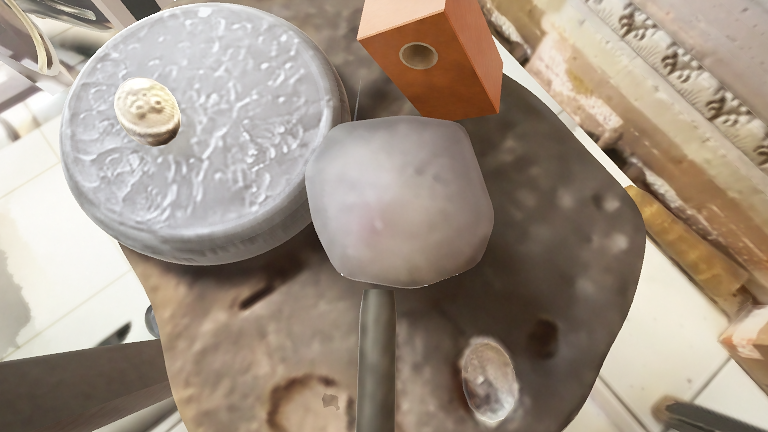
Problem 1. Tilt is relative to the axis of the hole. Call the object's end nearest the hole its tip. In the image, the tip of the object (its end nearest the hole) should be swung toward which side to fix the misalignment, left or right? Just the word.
right
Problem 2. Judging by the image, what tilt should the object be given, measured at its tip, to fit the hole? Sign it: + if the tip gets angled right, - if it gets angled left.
8.1°
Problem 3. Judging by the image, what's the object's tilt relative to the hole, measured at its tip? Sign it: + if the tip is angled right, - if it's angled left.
-8.1°
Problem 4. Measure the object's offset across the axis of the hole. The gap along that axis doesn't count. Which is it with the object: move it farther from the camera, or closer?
Move it closer to the camera, 1.6 mm.
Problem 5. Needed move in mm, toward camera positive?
1.6 mm
